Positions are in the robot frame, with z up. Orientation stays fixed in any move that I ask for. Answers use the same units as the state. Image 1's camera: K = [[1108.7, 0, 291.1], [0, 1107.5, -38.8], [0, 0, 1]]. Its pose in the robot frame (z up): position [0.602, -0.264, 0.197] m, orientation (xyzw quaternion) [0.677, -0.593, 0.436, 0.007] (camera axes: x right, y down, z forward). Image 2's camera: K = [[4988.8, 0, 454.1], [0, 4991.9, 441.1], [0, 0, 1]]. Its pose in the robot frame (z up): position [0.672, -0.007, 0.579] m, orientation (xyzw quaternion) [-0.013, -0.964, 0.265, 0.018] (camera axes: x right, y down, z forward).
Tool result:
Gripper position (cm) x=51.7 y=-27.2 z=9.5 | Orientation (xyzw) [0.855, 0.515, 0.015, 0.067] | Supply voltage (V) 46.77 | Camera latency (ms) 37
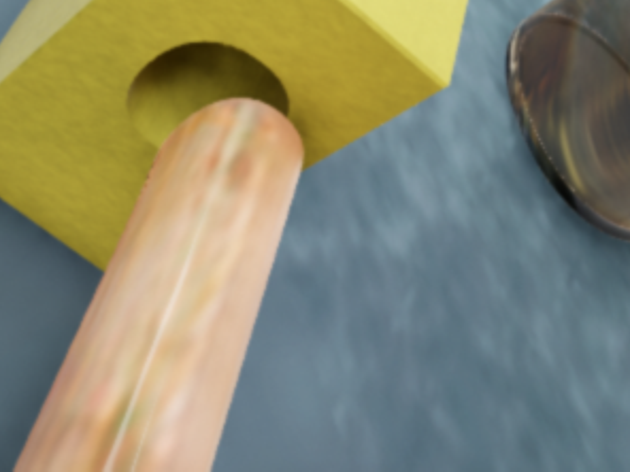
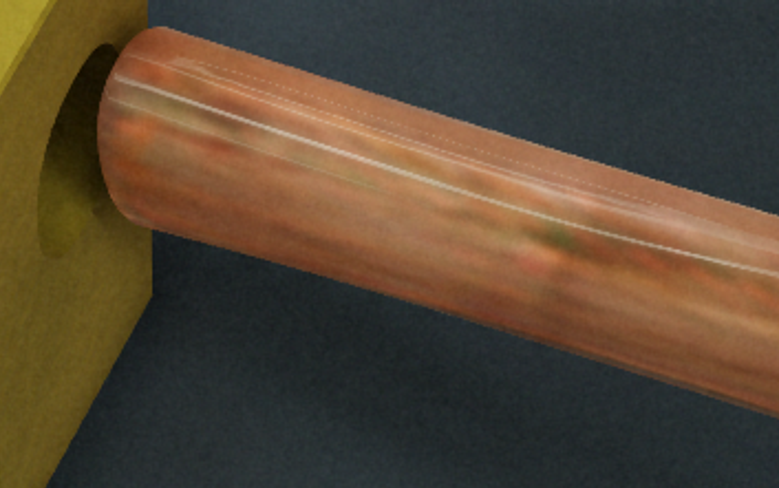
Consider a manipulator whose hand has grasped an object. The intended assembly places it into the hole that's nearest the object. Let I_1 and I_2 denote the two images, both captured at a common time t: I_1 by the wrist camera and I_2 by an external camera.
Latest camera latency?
37 ms

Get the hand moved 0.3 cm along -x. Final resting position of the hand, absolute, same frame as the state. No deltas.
x=51.4 y=-27.2 z=9.5
